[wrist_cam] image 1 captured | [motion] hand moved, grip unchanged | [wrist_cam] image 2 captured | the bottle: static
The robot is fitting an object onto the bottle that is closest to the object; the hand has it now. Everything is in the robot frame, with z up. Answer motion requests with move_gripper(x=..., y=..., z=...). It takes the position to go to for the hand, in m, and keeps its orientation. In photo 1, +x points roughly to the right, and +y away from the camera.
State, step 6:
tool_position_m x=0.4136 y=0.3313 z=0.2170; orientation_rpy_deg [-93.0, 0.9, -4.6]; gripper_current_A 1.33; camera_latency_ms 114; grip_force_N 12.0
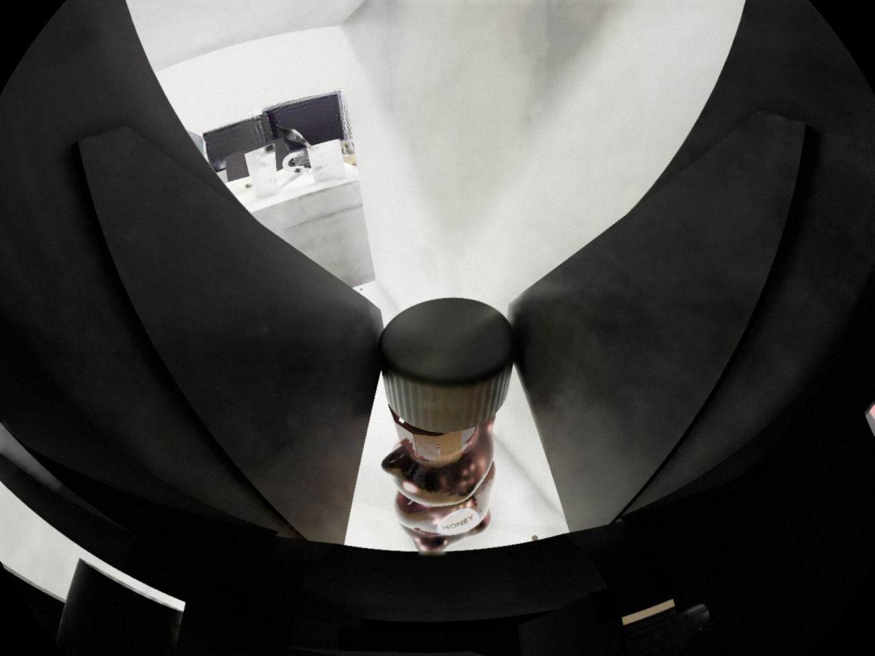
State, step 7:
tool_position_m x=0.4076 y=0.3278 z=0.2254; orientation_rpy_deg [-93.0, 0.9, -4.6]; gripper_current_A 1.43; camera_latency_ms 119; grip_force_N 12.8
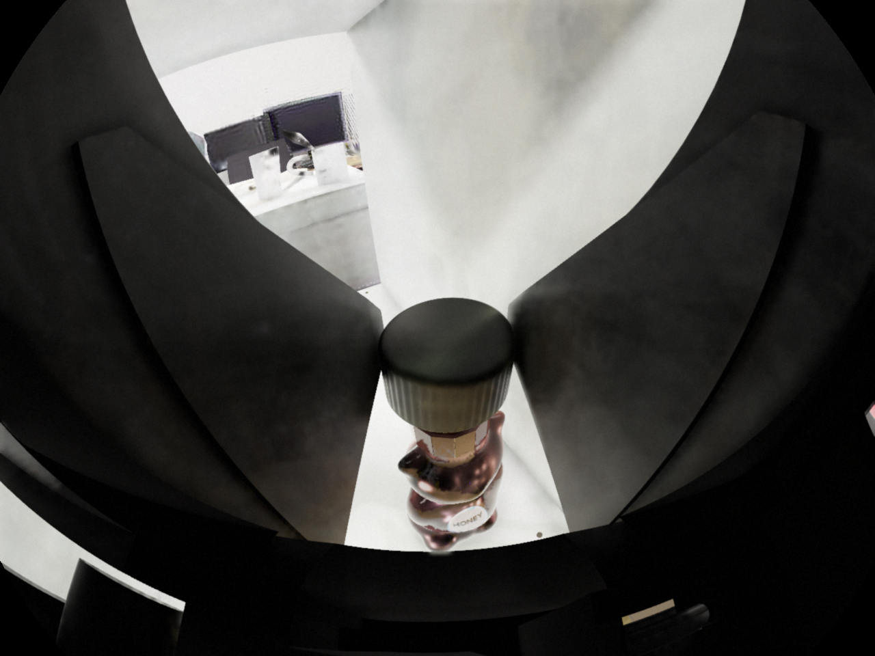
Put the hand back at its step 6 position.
move_gripper(x=0.4136, y=0.3313, z=0.2170)
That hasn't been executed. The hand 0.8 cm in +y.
move_gripper(x=0.4076, y=0.3358, z=0.2254)
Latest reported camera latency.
119 ms
